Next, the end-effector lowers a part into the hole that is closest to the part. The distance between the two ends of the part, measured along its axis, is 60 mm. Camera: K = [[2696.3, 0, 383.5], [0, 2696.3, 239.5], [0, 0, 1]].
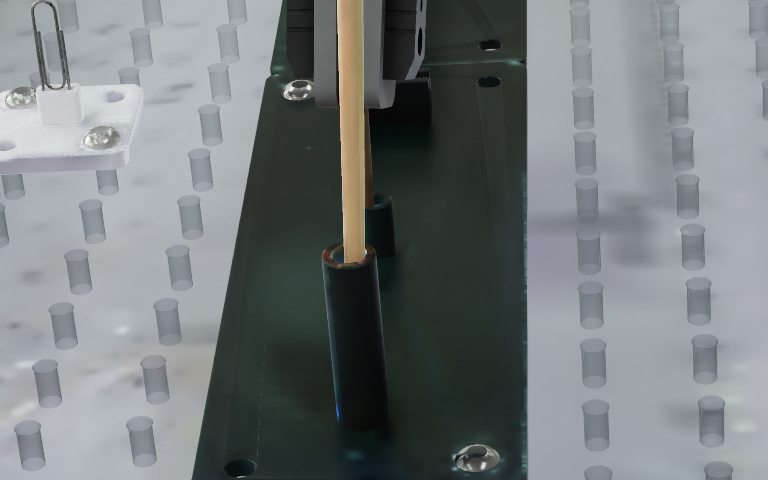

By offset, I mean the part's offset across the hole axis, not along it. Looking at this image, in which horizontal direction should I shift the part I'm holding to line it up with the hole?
To the right.
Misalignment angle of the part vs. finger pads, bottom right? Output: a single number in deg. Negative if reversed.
0
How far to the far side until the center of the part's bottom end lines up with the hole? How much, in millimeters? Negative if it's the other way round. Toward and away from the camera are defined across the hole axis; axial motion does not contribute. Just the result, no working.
8.0
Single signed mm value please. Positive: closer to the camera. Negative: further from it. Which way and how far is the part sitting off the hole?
8.0
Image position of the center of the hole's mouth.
[375, 199]
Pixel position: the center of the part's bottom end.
[369, 206]
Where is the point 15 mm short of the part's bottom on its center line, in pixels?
[365, 149]
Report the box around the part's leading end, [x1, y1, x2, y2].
[363, 203, 374, 208]
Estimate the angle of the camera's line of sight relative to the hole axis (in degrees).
61
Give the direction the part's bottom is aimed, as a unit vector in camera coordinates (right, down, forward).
[0.05, 0.86, 0.50]
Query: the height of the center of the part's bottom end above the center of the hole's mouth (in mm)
2.9
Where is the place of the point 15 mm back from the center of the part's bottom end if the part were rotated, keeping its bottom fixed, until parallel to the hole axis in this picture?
[364, 149]
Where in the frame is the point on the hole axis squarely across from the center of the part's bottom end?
[374, 189]
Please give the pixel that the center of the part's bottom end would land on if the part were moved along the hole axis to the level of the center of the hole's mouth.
[370, 216]
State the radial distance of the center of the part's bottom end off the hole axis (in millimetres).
8.1
